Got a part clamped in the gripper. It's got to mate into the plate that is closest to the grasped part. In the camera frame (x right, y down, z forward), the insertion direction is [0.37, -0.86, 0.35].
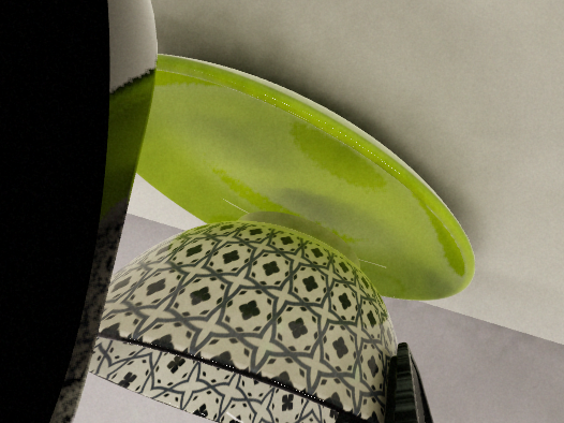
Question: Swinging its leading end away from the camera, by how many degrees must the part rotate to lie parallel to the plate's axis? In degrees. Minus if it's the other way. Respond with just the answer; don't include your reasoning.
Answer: -14

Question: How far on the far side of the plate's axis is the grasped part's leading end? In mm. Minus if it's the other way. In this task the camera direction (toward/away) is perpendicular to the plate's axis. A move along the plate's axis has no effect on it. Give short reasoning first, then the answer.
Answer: Leading end at [297, 252], plate at [281, 219]
Gap along the axis ≈ 8.0 mm
Pushed straight in, it lands at [305, 235]
Its miss has a component of 4.2 px farther from the camera
Scale that way ≈ 0.73 px/mm
Offset = 4.2 / 0.73 = 5.8 mm
Answer: 5.8

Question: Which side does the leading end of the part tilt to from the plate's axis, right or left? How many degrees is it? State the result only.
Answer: Left, 3°

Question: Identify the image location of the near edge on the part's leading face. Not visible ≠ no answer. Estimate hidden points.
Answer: [314, 220]

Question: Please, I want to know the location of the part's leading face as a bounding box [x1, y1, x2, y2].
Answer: [234, 209, 360, 286]

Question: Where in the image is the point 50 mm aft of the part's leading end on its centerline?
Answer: [247, 373]

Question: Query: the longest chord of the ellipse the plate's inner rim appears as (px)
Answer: 420 px

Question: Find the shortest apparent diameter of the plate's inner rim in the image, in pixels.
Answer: 135 px

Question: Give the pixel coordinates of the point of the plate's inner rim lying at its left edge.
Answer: [97, 128]

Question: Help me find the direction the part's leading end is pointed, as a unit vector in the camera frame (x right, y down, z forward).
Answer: [0.24, -0.80, 0.55]

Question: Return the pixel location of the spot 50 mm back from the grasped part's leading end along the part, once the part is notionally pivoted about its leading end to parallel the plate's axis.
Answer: [238, 373]

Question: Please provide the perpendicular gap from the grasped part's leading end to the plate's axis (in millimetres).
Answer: 12.8 mm
